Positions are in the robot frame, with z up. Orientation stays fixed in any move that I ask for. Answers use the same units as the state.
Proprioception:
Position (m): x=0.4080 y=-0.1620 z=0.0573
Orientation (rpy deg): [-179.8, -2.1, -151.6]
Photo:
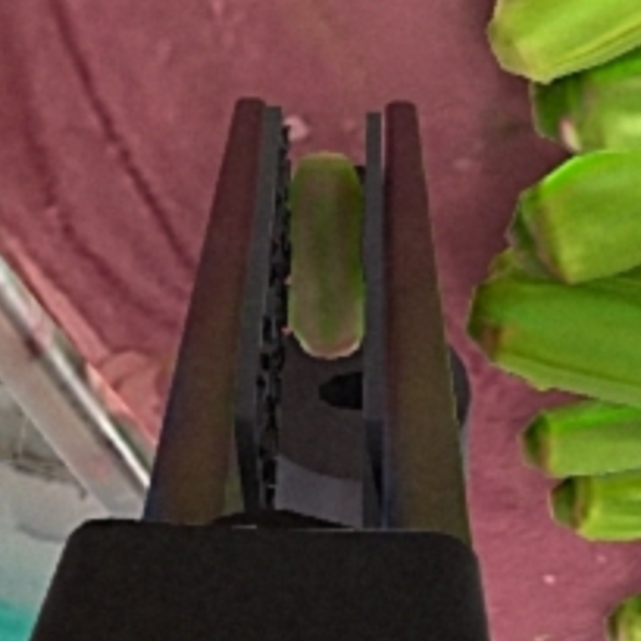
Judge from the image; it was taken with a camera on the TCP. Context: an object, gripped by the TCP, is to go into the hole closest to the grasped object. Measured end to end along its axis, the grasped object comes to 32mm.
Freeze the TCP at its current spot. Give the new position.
x=0.4080 y=-0.1620 z=0.0573
